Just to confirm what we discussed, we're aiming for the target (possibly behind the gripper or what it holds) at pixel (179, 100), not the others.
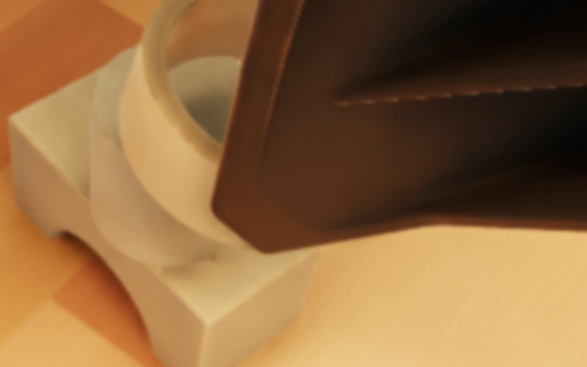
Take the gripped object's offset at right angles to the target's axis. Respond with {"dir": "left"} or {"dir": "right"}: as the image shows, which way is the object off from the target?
{"dir": "right"}

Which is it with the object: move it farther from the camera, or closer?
Move it farther from the camera, 12 mm.

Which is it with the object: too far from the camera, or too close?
Too close to the camera, 12 mm.

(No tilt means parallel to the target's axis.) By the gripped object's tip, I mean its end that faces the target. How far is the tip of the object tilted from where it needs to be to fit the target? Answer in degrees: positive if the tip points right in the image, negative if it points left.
-11°
